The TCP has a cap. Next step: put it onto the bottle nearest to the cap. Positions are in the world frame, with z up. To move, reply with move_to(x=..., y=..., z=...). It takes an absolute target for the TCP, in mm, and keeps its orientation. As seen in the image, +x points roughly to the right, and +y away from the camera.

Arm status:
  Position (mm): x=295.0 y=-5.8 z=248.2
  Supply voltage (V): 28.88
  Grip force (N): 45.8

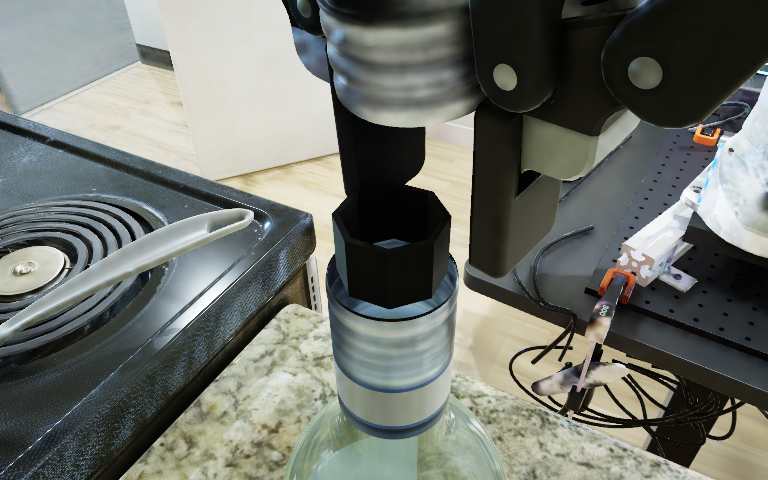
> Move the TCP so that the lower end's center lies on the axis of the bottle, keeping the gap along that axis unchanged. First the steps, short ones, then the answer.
Now at x=295.0 y=-5.8 z=248.2
Move by x=-5.1 y=-1.7 z=0.0
x: 295.0 - 5.1 = 289.9
y: -5.8 - 1.7 = -7.5
z: 248.2 + 0.0 = 248.2
Answer: move_to(x=289.9, y=-7.5, z=248.2)

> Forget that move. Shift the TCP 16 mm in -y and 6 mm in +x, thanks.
move_to(x=301.0, y=-21.8, z=248.2)
